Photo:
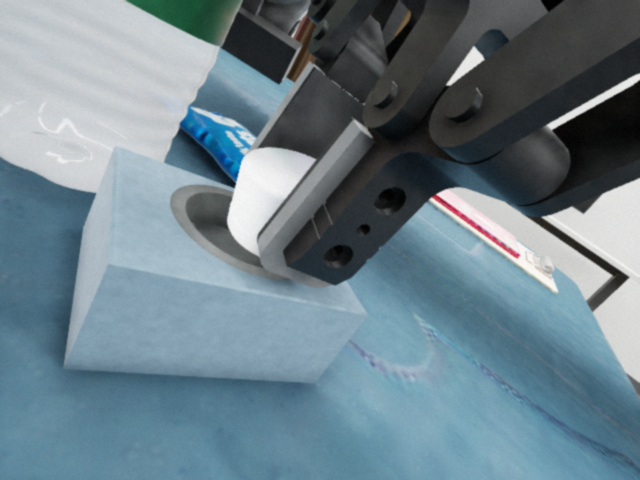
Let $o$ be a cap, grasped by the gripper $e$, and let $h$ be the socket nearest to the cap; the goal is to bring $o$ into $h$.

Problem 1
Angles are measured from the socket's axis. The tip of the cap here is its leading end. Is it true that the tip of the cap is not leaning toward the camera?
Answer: Yes
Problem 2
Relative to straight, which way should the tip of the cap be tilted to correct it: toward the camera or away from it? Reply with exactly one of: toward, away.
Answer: toward
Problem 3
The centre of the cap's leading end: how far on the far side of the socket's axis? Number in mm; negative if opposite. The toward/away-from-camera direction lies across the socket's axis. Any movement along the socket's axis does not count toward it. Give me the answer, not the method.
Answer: -1
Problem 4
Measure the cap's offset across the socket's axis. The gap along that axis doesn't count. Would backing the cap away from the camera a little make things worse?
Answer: No
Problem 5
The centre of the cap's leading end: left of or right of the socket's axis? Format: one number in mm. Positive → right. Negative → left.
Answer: +9
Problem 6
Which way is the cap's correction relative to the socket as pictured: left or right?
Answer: Left
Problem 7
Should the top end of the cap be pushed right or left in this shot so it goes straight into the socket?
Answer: Right.
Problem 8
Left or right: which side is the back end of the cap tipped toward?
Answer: Left
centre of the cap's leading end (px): (278, 232)
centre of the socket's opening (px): (245, 228)
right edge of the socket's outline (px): (298, 259)
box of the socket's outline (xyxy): [185, 192, 297, 269]
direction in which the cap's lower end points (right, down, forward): [-0.37, 0.77, 0.52]
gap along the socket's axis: 5 mm
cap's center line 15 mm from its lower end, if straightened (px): (305, 188)
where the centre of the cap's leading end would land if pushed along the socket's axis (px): (270, 244)
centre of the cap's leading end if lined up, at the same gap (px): (252, 215)
